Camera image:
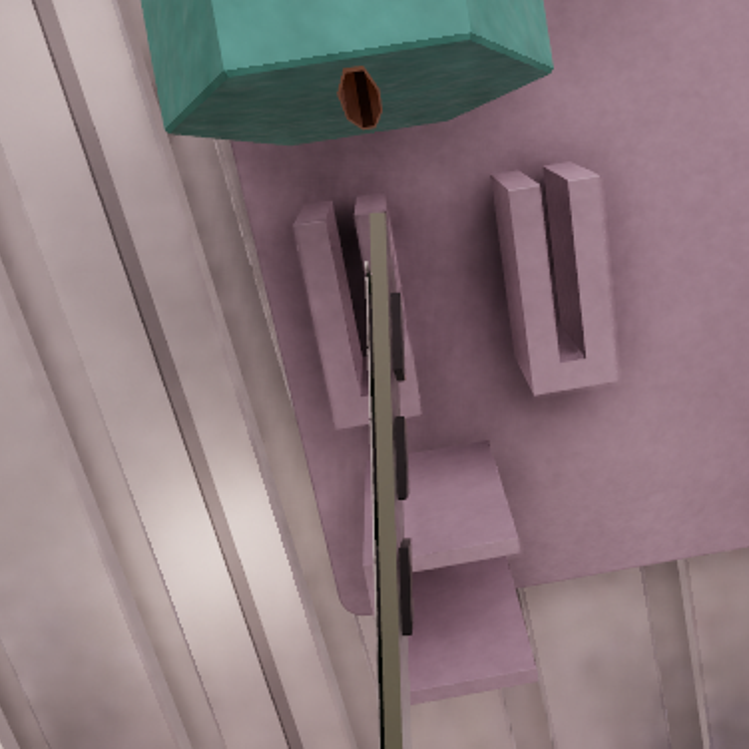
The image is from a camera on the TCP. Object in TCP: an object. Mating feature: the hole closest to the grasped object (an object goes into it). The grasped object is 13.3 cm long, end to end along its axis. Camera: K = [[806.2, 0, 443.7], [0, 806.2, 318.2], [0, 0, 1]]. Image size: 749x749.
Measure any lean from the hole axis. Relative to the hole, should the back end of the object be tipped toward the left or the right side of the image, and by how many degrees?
Toward the right side, 7.5 degrees
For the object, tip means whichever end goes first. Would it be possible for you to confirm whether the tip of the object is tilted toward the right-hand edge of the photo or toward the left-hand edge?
It is tilted toward the right-hand edge.
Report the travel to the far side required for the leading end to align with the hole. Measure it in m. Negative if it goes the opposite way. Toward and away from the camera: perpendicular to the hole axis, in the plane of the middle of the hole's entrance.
+0.007
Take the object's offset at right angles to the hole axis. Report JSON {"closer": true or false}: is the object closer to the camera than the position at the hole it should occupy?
{"closer": true}
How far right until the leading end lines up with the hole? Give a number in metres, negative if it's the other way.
0.000
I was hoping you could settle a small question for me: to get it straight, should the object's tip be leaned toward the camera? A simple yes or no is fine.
Yes
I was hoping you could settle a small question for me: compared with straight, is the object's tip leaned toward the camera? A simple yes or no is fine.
No
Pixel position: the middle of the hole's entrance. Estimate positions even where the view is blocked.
(361, 103)
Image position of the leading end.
(385, 252)
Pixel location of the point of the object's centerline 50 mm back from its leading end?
(399, 690)
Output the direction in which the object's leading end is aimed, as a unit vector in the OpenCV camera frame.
[-0.04, -0.98, 0.18]
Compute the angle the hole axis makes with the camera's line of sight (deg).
77.7°
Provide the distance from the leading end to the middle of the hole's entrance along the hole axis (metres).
0.020 m
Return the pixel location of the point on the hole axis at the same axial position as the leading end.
(387, 254)
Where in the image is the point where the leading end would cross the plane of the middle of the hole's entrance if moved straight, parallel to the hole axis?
(357, 91)
